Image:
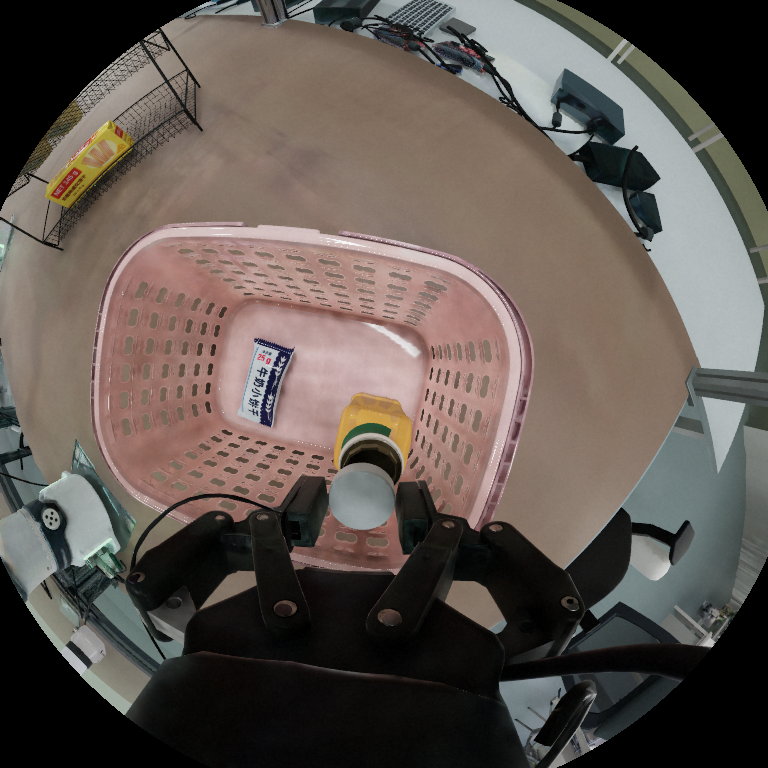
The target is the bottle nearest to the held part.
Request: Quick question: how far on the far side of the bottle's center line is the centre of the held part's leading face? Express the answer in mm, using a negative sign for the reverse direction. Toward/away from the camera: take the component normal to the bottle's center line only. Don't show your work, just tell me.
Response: 12

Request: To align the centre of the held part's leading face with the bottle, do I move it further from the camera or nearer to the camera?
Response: Nearer
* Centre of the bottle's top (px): (370, 473)
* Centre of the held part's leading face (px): (362, 492)
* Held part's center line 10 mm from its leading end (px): (361, 500)
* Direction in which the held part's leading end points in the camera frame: [-0.02, -0.05, 1.00]
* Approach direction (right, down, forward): [-0.02, -0.08, 1.00]
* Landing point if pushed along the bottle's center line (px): (362, 490)
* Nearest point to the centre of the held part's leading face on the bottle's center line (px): (370, 475)
